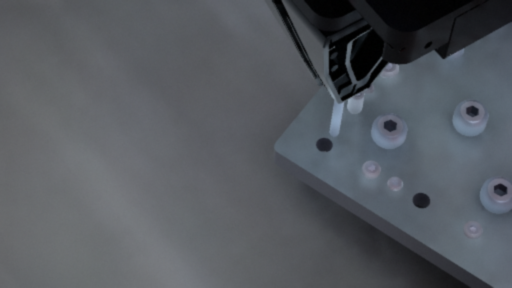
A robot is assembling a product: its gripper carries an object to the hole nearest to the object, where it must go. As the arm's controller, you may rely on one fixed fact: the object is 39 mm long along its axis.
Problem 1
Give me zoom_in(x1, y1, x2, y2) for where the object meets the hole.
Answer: zoom_in(300, 80, 400, 180)
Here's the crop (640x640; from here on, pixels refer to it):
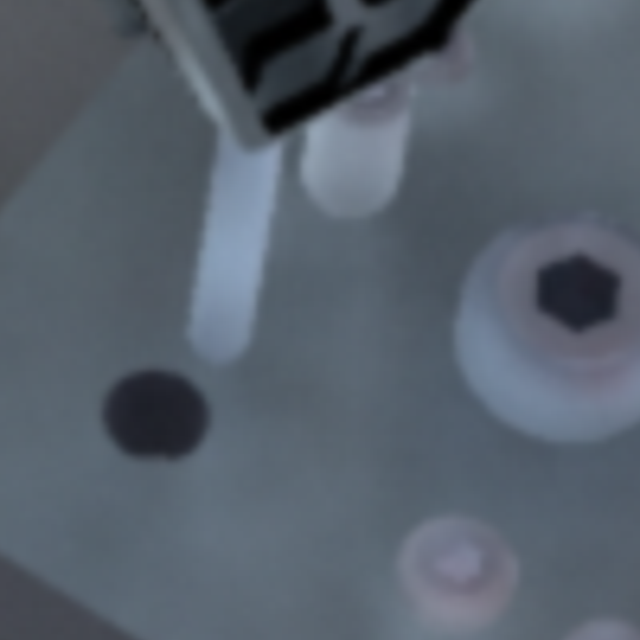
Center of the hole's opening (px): (155,415)
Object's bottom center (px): (218,341)
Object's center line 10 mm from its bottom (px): (233,243)
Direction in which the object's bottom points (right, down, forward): [-0.03, 0.52, 0.85]
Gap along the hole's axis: 2.3 mm
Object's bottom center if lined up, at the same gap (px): (158,394)
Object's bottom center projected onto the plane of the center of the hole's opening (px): (215,362)
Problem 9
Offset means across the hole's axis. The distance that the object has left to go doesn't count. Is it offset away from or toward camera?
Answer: Away
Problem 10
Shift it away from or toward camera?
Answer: Toward
